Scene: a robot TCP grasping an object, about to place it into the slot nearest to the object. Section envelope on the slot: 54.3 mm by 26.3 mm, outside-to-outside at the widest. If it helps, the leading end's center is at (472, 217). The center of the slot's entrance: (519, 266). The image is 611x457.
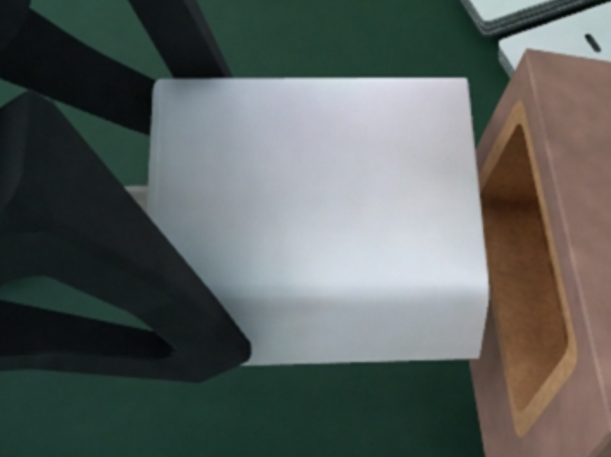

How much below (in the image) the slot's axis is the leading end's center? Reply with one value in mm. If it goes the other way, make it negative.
-8.8
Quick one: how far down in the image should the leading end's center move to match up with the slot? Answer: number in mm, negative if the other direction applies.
+8.8
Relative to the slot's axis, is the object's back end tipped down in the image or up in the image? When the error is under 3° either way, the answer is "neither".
down
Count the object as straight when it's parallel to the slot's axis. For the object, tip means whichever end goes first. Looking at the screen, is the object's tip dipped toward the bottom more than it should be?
No
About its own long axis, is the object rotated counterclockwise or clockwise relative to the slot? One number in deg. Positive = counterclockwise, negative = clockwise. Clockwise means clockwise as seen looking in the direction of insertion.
-2
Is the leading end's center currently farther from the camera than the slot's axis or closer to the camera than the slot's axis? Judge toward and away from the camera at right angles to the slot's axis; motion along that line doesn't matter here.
farther
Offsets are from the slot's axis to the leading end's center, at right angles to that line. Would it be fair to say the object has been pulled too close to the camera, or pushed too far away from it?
pushed
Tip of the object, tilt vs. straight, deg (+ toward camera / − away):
14°
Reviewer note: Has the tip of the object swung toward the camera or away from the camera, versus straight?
The tip has swung 14° toward the camera.
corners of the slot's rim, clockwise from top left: (520, 116), (570, 346), (517, 418), (476, 199)
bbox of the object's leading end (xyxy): [458, 71, 490, 364]
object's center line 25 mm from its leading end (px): (347, 219)
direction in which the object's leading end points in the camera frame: [0.99, -0.03, 0.12]
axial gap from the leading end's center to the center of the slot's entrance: 7.4 mm
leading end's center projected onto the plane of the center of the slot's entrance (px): (506, 220)
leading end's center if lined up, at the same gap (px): (484, 263)
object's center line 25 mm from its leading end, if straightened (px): (352, 204)
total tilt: 16°
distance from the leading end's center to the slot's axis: 12.4 mm
